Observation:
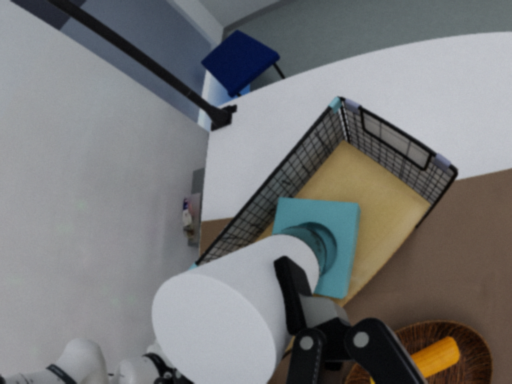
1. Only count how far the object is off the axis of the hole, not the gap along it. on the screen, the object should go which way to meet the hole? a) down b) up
b
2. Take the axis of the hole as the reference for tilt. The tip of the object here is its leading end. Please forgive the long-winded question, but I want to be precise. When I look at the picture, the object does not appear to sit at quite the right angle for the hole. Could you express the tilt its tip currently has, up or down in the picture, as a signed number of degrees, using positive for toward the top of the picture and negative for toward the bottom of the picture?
+13°
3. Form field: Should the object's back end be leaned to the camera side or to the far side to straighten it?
The back end should be leaned 11° to the far side.
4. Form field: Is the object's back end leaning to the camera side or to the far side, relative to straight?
The back end leans 11° to the camera side.
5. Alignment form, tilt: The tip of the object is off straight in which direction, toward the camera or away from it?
The tip is off straight by 11° away from the camera.
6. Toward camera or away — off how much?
6.9 mm away from the camera.
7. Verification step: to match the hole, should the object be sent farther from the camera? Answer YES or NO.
NO
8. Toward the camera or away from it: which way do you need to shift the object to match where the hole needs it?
Toward
